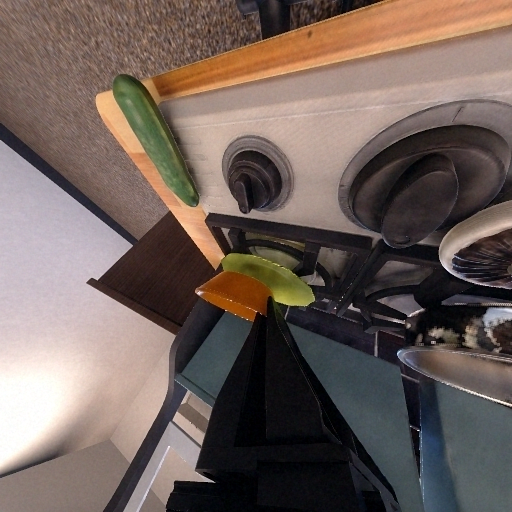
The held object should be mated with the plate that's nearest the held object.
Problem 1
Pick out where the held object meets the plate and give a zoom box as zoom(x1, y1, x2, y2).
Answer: zoom(170, 160, 360, 350)
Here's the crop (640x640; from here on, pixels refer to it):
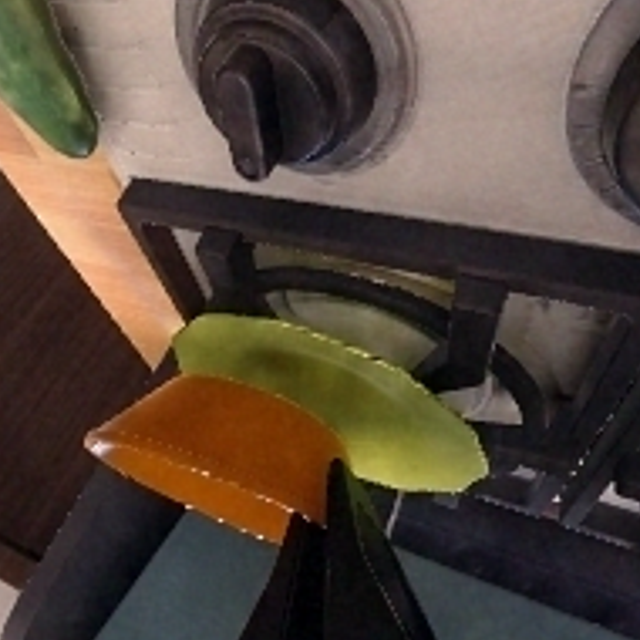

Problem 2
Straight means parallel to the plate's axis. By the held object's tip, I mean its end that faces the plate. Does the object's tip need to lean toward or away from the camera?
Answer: It needs to lean away from the camera.

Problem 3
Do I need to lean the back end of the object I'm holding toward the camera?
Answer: Yes.

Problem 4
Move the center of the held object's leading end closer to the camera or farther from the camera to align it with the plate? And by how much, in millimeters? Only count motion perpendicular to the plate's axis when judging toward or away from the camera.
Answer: Hard to tell from this view: somewhere between 2 mm farther and 14 mm farther. A closer look or another angle would help.

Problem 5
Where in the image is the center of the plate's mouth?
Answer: [318, 417]

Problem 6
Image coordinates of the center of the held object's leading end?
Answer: [259, 417]

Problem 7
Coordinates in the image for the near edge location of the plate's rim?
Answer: [350, 365]

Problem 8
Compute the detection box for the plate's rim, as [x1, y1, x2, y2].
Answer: [204, 339, 446, 479]

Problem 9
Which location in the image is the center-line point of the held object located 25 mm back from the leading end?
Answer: [225, 501]

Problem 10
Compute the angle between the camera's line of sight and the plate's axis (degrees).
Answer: 69 degrees

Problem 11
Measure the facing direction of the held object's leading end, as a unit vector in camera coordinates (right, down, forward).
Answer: [0.34, -0.82, 0.45]

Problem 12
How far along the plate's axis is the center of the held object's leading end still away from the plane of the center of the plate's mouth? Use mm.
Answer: 11 mm

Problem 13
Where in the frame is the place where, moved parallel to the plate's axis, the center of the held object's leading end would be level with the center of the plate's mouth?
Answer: [275, 385]

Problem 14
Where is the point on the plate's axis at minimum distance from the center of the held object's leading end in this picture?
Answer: [305, 448]
